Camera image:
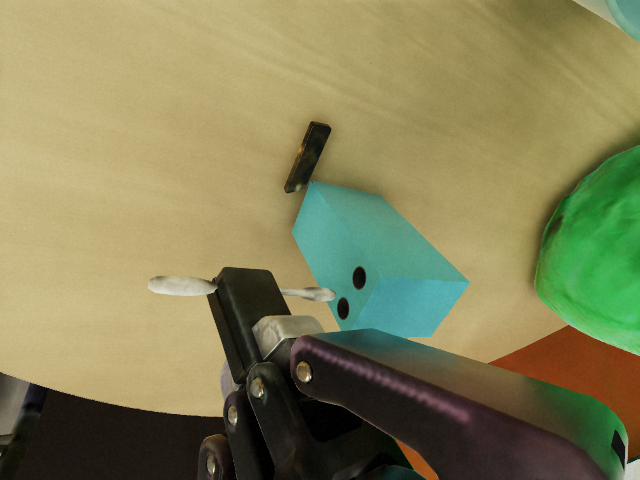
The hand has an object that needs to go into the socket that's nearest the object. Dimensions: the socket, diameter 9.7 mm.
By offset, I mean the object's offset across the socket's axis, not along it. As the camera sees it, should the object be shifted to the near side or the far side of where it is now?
the far side

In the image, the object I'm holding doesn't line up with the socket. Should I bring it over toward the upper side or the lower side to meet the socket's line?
lower

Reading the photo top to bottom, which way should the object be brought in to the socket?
Toward the bottom

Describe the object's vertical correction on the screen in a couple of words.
Move it down

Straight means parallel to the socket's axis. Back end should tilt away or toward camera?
away
